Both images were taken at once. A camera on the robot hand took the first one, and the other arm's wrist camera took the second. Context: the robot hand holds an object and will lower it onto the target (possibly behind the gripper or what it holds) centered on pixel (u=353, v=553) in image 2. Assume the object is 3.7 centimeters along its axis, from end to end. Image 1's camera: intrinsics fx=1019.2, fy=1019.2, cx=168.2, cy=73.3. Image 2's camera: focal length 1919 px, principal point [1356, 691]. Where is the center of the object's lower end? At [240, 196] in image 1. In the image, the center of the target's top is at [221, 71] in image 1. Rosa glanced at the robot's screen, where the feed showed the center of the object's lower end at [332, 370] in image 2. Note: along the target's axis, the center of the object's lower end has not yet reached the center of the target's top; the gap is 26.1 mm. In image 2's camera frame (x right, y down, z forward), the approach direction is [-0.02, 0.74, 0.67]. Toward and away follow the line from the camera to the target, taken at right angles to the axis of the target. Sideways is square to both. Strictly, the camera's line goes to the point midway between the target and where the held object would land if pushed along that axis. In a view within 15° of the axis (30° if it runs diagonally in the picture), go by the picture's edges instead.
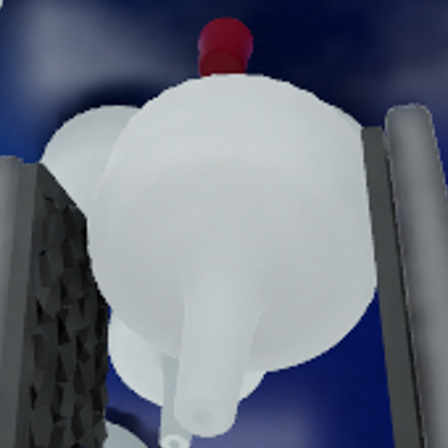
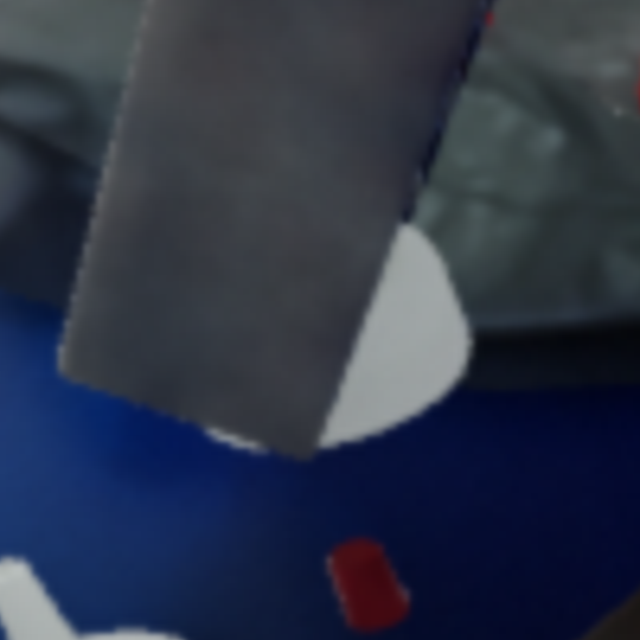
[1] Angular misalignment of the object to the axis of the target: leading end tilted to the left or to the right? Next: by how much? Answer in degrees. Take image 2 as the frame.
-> Right, 2°
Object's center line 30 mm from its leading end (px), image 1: [212, 361]
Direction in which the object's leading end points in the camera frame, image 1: [0.15, -0.41, 0.90]
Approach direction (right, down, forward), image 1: [0.11, -0.44, 0.89]
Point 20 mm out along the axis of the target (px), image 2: [301, 428]
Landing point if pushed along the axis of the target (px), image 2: [398, 536]
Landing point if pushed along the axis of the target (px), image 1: [250, 98]

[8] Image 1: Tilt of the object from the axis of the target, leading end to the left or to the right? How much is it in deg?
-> Right, 2°

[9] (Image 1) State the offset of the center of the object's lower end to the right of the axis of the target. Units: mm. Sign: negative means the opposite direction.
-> 5

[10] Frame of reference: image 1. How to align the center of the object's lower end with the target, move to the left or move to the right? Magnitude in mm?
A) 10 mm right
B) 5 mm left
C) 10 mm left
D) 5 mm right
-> B
